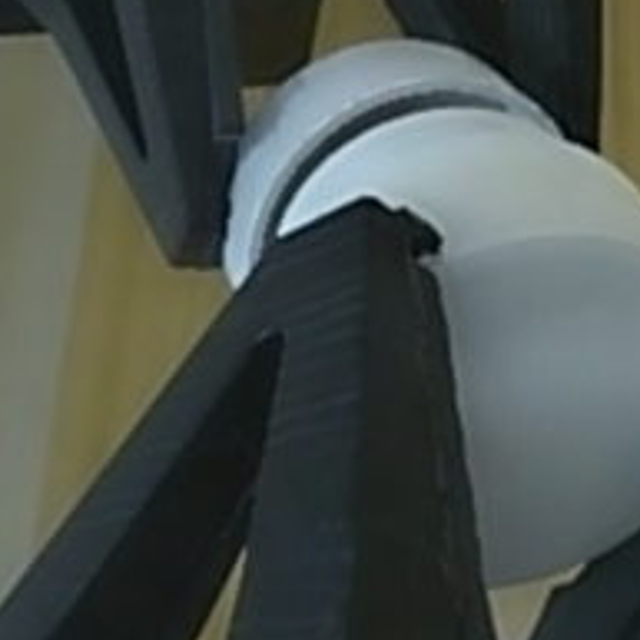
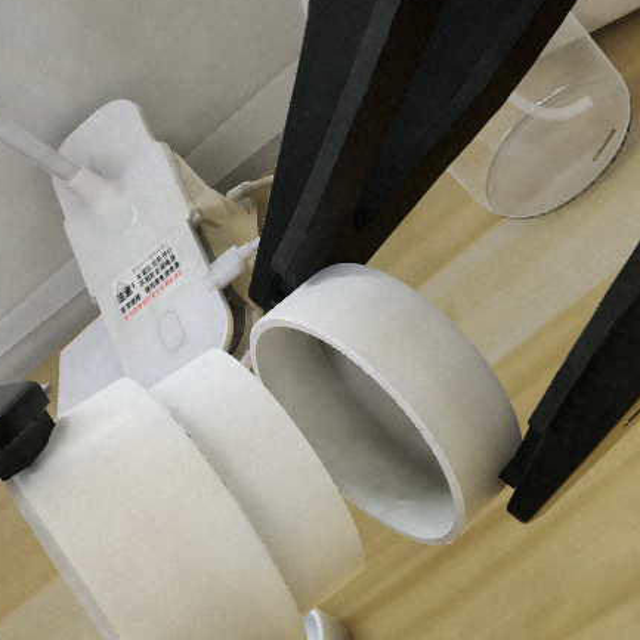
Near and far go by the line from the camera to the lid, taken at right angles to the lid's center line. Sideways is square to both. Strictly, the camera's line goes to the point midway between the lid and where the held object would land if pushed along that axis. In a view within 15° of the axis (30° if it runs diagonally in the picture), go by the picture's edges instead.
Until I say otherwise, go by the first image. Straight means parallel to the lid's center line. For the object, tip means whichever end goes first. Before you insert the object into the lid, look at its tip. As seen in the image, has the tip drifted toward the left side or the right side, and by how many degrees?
The right side, 9 degrees
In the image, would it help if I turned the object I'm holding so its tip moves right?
No
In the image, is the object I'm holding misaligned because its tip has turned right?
Yes
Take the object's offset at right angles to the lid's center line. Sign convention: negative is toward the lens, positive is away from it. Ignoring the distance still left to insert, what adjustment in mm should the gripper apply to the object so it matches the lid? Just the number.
4.0
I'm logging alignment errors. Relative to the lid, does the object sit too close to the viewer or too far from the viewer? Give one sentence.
It sits too close to the viewer.
